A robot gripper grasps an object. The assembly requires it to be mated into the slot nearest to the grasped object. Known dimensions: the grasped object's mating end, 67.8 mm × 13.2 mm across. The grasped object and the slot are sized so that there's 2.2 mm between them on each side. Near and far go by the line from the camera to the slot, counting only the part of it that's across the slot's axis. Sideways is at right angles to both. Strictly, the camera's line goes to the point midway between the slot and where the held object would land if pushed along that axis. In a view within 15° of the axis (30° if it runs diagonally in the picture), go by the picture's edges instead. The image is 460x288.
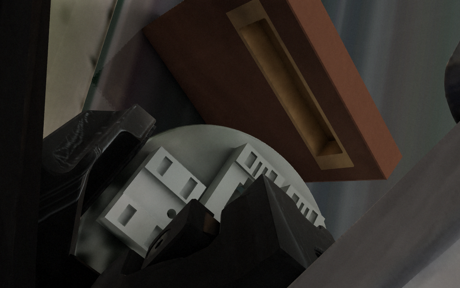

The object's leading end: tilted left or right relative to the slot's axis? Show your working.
Leading end at [278, 164]
10 mm back along its center line: [267, 181]
If it were straight, that would be at [264, 179]
The difference has a component of 3.7 px right
At about 2.44 px/mm, that's 3.7 / 2.44 = 1.5 mm
Its rear end leans asin(1.5 / 10) = 9° that way, so its leading end points left
So: left

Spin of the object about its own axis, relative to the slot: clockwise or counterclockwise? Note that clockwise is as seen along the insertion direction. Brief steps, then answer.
Across its leading end, its midline runs from [258, 144] to [297, 183]
Matched to the slot, that would run from [261, 143] to [294, 183]
So it's rolled about 8° counterclockwise
So: counterclockwise

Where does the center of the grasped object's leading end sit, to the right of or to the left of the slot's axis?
right
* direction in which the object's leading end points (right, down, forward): [0.46, -0.72, 0.52]
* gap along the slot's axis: 31.8 mm
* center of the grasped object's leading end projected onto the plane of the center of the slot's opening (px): [317, 120]
